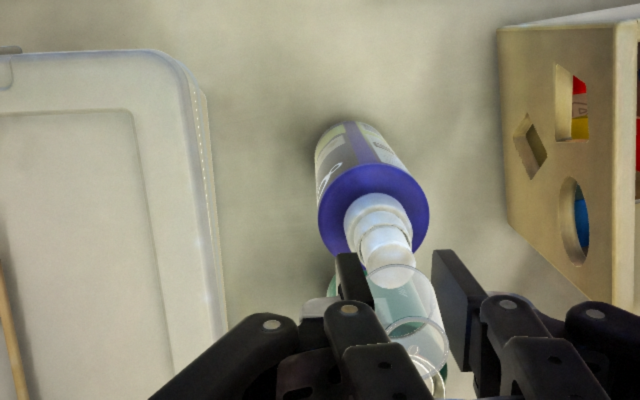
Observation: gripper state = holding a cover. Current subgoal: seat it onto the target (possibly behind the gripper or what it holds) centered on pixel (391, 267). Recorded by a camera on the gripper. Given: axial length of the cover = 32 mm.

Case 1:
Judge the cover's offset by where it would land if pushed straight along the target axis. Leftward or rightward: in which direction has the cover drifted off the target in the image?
Leftward
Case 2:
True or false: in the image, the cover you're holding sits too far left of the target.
True
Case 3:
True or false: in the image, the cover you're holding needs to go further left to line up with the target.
False
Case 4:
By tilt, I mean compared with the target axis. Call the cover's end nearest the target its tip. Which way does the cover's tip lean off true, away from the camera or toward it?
Away
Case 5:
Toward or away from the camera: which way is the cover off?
Away from the camera
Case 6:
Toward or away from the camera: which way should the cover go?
Toward the camera
